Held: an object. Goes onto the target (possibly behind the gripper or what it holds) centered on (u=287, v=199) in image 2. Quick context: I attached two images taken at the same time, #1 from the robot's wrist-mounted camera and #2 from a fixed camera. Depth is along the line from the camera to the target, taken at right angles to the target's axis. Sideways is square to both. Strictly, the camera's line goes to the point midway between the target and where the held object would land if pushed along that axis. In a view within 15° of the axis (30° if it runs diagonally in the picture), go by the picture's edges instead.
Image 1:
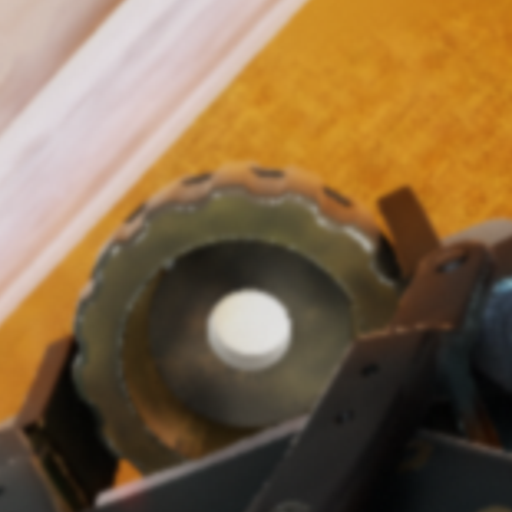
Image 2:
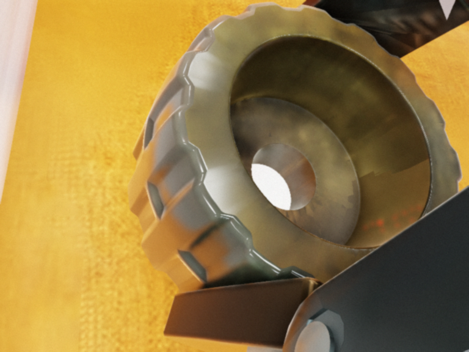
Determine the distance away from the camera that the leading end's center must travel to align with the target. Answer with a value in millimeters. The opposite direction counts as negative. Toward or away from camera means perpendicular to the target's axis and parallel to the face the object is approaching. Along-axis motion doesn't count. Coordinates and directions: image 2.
7
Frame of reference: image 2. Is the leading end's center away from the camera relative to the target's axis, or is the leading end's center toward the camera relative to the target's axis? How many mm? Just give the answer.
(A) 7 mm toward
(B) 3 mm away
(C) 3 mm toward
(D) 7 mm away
A
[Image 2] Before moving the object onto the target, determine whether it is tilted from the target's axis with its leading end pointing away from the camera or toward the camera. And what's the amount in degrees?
Toward, 1 degree
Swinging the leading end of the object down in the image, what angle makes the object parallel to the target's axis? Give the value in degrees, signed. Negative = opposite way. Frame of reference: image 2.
2
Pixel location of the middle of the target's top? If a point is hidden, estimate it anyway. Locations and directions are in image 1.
(288, 340)
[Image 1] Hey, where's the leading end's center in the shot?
(252, 316)
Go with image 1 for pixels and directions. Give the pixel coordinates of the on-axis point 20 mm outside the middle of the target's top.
(285, 365)
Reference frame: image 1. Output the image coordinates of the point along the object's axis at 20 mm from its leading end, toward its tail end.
(246, 342)
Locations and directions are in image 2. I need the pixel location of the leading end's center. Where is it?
(260, 195)
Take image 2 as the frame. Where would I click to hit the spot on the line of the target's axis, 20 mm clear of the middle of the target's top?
(330, 165)
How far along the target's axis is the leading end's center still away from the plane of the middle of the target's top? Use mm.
3 mm
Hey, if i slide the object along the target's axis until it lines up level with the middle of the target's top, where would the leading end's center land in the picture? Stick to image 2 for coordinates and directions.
(254, 200)
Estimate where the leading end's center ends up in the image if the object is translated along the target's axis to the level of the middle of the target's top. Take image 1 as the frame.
(253, 312)
